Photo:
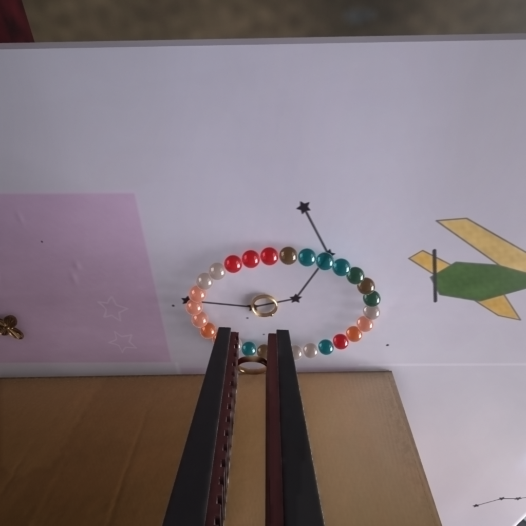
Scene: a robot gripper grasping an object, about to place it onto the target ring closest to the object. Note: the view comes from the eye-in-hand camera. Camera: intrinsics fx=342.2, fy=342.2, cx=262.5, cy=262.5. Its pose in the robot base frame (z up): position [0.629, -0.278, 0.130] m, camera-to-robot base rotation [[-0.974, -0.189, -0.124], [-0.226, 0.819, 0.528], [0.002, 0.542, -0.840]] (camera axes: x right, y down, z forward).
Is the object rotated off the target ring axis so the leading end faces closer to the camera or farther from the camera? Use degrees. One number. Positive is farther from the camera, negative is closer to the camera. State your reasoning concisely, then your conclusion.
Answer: If it were straight, the object would be seen about 49° from end-on
It's seen about 65° from end-on
Its tail end leans 65 - 49 = 16° farther from the camera, so its leading end points closer to the camera
=> -16
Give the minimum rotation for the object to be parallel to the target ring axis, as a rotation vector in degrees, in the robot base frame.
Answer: [16, 2, 0]
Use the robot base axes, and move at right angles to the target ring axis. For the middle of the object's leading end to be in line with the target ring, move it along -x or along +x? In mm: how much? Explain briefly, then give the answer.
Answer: Move right ≈ 5.4 mm, along [-0.98, -0.21, 0.00]
Move farther from the camera ≈ 0.2 mm, along [-0.21, 0.98, 0.00]
x: 5.4 × -0.98 + 0.2 × -0.21 = -5.3 mm
=> -x, 5.3 mm
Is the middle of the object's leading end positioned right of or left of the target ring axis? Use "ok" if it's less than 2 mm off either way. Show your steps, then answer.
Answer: Leading end at [251, 362], target ring at [264, 308]
Gap along the axis ≈ 32.5 mm
Pushed straight on, it lands at [253, 307]
Its miss has a component of 11.5 px left
Scale that way ≈ 2.14 px/mm
Offset = 11.5 / 2.14 = 5.4 mm
=> left
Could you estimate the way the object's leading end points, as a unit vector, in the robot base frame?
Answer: [0.04, -0.27, -0.96]
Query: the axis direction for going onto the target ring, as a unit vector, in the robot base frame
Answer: [0.00, 0.00, -1.00]
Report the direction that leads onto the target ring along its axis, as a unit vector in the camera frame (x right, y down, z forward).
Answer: [0.00, -0.54, 0.84]
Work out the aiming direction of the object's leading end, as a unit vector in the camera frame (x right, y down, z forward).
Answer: [0.02, -0.75, 0.66]
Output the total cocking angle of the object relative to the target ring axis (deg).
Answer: 16°
